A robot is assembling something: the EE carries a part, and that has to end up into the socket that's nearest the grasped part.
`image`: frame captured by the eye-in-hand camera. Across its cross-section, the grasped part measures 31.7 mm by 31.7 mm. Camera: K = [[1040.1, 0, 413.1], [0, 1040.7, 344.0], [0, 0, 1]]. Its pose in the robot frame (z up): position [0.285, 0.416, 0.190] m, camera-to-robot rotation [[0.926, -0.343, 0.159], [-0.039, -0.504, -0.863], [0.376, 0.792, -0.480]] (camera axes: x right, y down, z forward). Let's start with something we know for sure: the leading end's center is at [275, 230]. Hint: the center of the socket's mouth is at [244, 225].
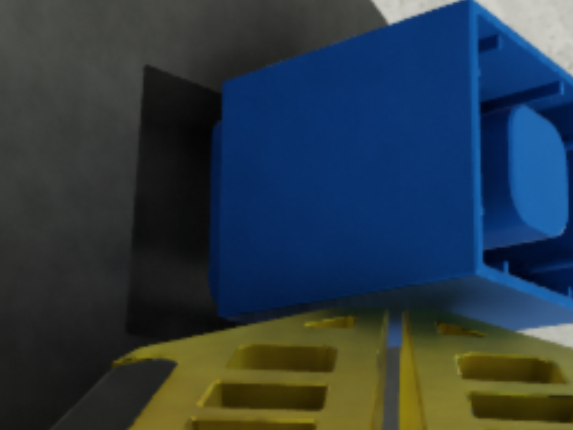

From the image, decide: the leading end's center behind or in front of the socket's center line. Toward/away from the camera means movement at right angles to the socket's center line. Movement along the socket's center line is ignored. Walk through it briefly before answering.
Leading end at [275, 230], socket at [244, 225]
Gap along the axis ≈ 3.7 mm
Pushed straight in, it lands at [258, 234]
Its miss has a component of 11.9 px away from the viewer
Scale that way ≈ 5.24 px/mm
Offset = 11.9 / 5.24 = 2.3 mm
=> behind

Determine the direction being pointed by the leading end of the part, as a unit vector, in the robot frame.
[-0.71, -0.50, -0.49]

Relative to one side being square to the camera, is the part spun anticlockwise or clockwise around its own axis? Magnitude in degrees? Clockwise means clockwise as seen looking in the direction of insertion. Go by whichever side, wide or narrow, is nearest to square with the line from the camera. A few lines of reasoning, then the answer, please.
Across its leading end, its midline runs from [274, 321] to [276, 142]
Square to the camera, that would run from [296, 320] to [253, 138]
So it's rolled about 21° clockwise
=> 21° clockwise

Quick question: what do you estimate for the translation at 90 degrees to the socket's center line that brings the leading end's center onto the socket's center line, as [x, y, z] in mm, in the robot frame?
[-1.6, 2.2, -0.6]

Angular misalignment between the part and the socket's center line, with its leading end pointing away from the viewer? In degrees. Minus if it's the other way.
-7
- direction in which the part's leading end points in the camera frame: [-0.82, 0.11, 0.56]
